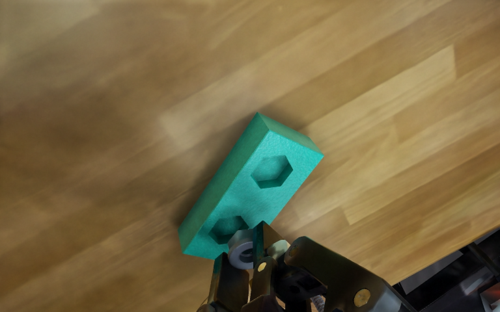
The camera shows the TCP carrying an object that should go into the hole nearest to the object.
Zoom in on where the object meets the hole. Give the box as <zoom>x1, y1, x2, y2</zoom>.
<zoom>180, 180, 290, 290</zoom>
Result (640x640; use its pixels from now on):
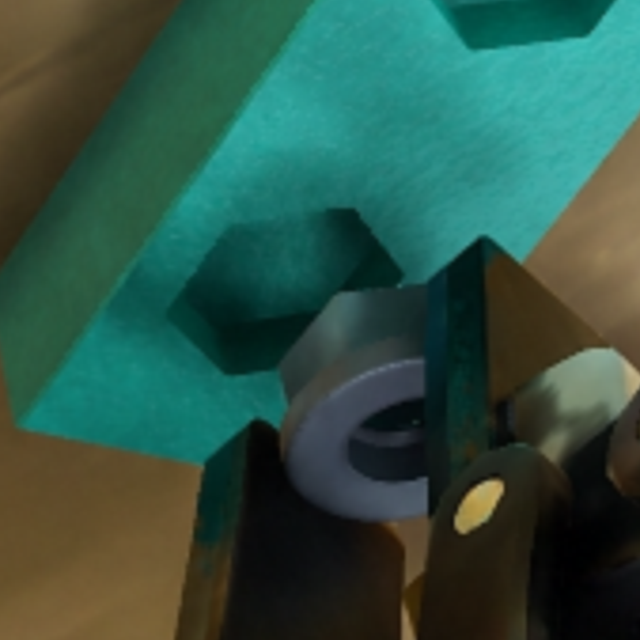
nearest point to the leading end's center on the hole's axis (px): (306, 350)
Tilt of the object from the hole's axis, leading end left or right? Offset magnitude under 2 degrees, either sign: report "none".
right
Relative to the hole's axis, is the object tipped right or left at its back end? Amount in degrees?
4 degrees left
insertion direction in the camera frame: [-0.30, -0.55, 0.78]
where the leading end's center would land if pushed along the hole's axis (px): (360, 294)
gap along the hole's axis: 8 mm
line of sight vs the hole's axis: 48 degrees
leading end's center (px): (381, 349)
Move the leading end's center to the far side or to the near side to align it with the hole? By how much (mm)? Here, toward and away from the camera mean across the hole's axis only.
4 mm to the near side
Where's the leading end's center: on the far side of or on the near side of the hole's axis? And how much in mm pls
4 mm to the far side
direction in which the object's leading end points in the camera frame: [-0.22, -0.58, 0.79]
